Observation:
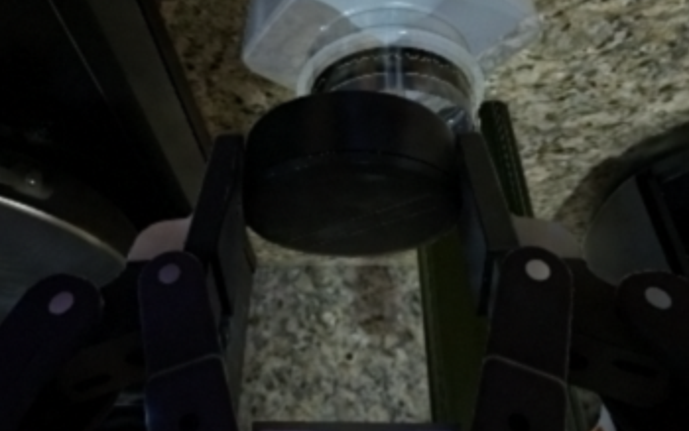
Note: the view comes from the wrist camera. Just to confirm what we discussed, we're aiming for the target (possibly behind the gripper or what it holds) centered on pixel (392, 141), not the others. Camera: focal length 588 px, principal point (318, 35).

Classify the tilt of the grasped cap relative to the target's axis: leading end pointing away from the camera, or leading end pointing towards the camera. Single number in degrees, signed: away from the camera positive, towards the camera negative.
-3.4
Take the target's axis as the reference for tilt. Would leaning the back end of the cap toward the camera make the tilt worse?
No
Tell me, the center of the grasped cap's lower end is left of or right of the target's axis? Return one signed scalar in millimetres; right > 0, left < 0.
-11.7
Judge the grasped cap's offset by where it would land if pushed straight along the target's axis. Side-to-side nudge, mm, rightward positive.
11.7 mm
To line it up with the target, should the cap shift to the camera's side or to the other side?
the other side
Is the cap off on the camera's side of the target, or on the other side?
the camera's side
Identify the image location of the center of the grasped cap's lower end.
(349, 148)
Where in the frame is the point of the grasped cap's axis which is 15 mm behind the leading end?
(350, 201)
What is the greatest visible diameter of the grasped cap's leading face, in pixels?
207 px
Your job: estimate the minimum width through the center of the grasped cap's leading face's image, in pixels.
106 px
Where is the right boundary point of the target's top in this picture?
(481, 139)
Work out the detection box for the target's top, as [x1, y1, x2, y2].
[305, 85, 480, 186]
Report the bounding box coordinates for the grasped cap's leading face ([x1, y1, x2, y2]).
[247, 88, 454, 194]
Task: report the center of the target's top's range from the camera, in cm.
16.9 cm
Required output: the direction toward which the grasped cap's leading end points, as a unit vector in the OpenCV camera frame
[0.02, -0.76, 0.65]
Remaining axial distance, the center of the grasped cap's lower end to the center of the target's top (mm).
6.7 mm
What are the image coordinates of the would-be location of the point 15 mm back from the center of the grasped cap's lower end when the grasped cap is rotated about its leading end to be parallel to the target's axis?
(350, 199)
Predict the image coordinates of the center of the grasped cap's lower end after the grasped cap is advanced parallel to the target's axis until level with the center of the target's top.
(349, 127)
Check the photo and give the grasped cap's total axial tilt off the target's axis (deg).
3.5°
